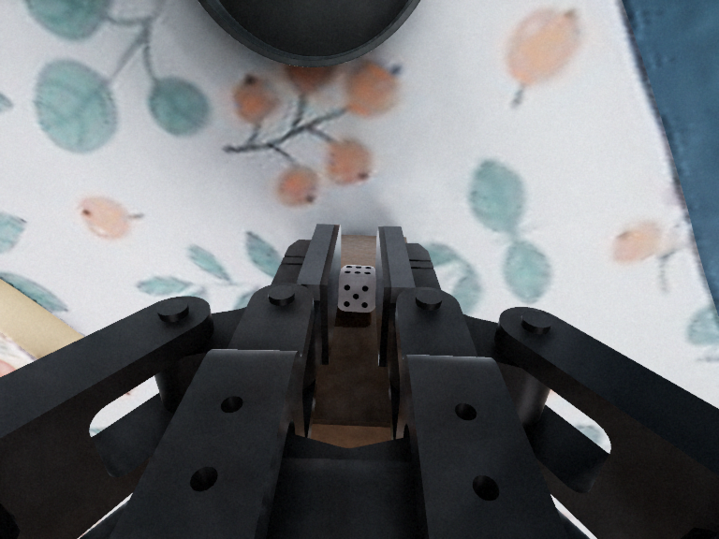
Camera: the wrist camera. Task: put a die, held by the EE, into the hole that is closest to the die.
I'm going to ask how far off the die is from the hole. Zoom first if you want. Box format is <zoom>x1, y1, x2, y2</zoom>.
<zoom>310, 280, 410, 380</zoom>
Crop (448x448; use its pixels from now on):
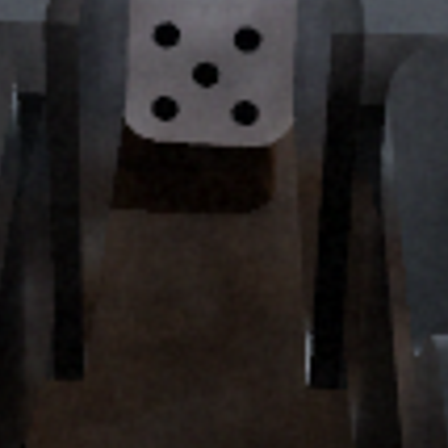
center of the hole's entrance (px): (174, 149)
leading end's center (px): (211, 117)
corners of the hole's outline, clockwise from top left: (84, 88), (275, 96), (274, 216), (63, 207)
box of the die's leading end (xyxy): [119, 78, 295, 160]
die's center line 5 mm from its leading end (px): (212, 52)
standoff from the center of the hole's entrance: 2.8 mm
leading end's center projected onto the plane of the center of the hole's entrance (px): (210, 149)

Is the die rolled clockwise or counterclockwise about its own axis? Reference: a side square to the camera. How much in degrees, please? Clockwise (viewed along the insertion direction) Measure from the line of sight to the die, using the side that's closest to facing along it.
3.9° clockwise

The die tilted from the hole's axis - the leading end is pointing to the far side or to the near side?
near side

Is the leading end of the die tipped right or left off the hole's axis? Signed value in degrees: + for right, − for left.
0.0
